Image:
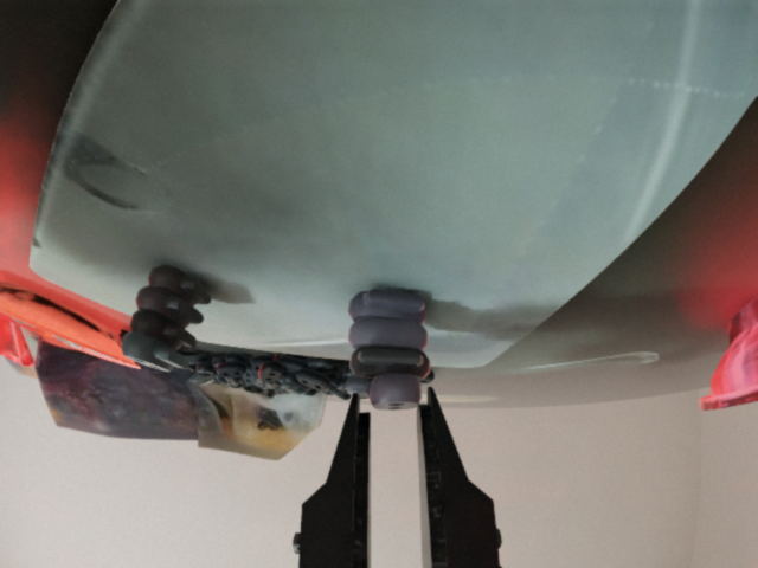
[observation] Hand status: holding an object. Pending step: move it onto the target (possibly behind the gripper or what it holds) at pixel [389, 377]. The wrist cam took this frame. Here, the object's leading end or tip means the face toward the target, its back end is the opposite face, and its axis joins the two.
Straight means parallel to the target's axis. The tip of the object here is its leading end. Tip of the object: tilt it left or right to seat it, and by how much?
Right by 5.1°

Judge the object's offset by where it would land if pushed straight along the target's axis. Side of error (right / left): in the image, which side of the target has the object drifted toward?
Right

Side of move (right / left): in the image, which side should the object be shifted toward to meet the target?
Left

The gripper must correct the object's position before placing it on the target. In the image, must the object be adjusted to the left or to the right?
To the left

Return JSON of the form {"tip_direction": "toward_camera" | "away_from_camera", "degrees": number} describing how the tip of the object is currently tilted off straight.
{"tip_direction": "away_from_camera", "degrees": 2.4}

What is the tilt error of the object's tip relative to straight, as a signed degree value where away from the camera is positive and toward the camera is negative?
+2.4°
